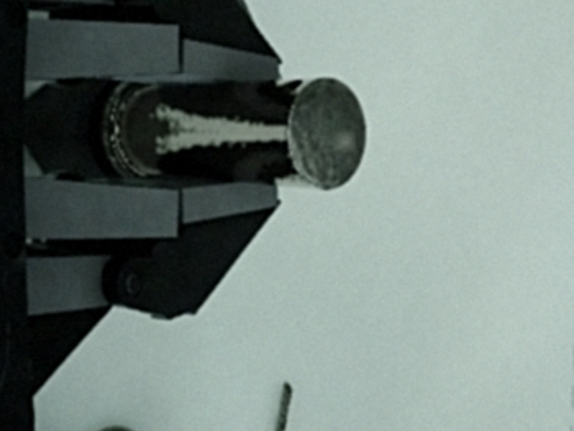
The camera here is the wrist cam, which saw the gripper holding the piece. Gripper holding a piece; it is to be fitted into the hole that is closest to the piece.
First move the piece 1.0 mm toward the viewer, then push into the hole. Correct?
No. Tilt the piece's rear end 4 deg toward the bottom of the picture and 2 deg toward the viewer, pivoting on its leading end. Then make that move, and slide it straight in.

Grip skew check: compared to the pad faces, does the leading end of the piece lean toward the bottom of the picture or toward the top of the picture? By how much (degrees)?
0 deg

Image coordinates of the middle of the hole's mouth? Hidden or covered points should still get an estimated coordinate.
[138, 129]

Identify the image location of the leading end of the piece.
[144, 129]

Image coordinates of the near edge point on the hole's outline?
[88, 121]

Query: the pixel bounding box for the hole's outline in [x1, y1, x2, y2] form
[88, 71, 184, 187]

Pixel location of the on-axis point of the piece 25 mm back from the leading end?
[202, 130]

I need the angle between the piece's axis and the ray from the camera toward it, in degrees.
30

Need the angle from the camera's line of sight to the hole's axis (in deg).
27

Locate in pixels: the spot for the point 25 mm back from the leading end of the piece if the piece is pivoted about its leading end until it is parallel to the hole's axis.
[197, 137]
